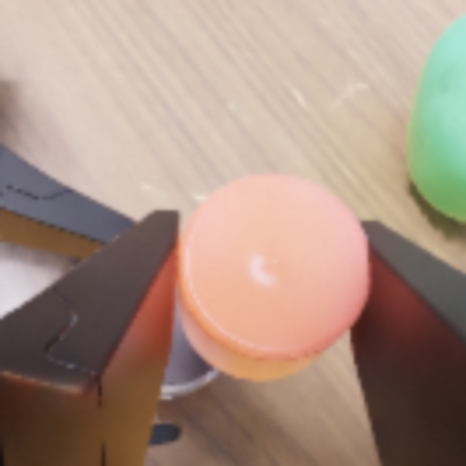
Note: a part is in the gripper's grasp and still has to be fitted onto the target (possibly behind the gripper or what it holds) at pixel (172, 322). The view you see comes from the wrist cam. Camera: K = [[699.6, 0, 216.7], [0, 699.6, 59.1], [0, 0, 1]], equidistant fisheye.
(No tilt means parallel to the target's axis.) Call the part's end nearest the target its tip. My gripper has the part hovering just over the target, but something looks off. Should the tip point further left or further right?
Further left.
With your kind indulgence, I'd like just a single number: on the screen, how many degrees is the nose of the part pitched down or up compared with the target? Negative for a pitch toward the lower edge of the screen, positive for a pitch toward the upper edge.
-3.5°
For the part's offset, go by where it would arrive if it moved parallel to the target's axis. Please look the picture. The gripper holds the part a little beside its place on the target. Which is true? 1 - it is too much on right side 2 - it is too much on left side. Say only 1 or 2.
1
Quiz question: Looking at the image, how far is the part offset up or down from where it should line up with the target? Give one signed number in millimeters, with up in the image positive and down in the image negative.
+2.9 mm
